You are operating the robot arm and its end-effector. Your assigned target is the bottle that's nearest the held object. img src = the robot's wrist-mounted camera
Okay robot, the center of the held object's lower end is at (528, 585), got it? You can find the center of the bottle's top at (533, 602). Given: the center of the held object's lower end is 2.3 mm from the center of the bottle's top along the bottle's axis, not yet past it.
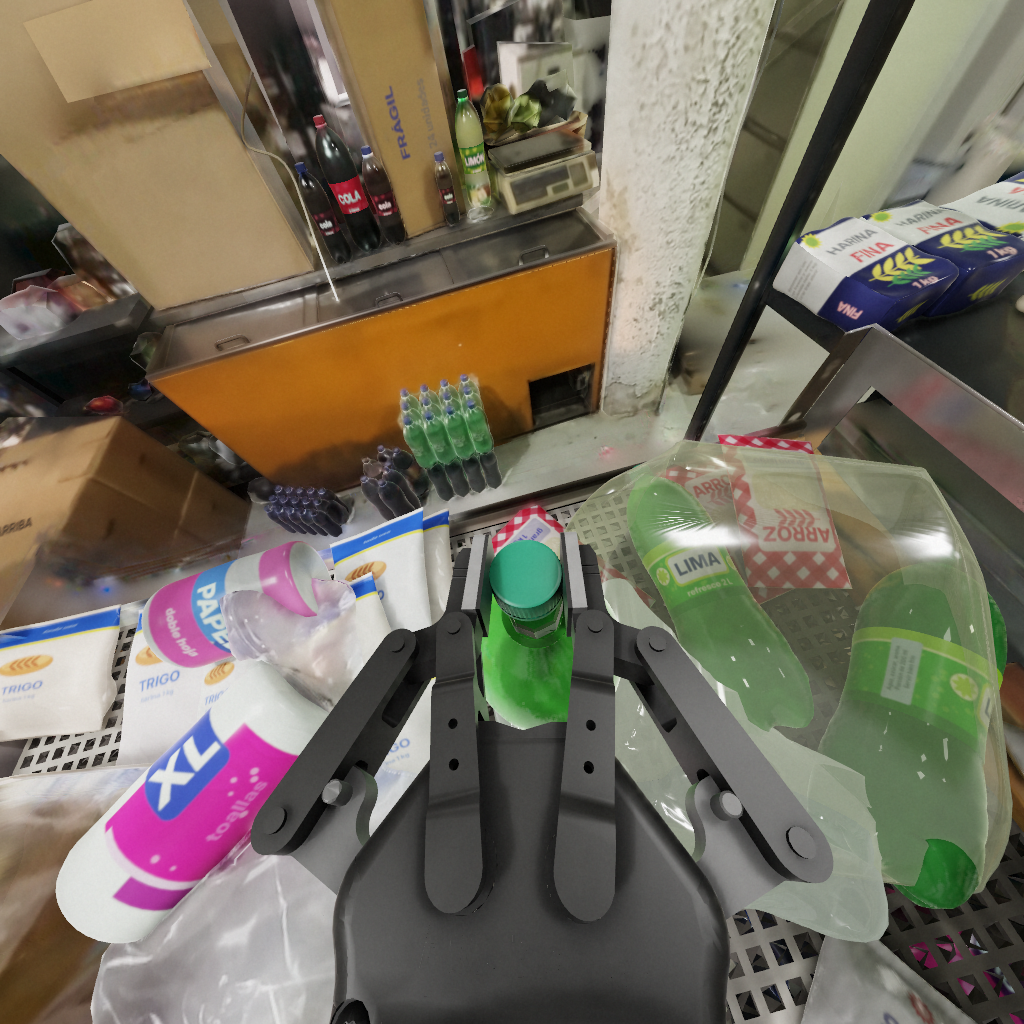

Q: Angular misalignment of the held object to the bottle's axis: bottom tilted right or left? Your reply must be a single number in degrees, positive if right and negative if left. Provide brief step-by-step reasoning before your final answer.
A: Bottom at (528, 585)
10 mm back along its center line: (526, 577)
If it were straight, that would be at (526, 577)
The difference has a component of 0.4 px right
At about 2.37 px/mm, that's 0.4 / 2.37 = 0.2 mm
Its tail end leans asin(0.2 / 10) = 1° that way, so its bottom points left
So: -1

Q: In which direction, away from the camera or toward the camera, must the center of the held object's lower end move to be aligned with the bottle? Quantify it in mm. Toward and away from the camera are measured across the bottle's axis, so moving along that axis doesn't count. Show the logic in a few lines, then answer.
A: Bottom at (528, 585), bottle at (533, 602)
Gap along the axis ≈ 2.3 mm
Pushed straight on, it lands at (528, 587)
Its miss has a component of 15.2 px away from the camera
Scale that way ≈ 2.18 px/mm
Offset = 15.2 / 2.18 = 7.0 mm
So: 7.0 mm toward
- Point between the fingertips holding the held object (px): (526, 557)
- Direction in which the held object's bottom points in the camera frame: [0.12, 0.53, 0.84]
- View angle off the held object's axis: 21°
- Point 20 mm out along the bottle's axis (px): (528, 586)
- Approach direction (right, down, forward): [0.14, 0.52, 0.84]
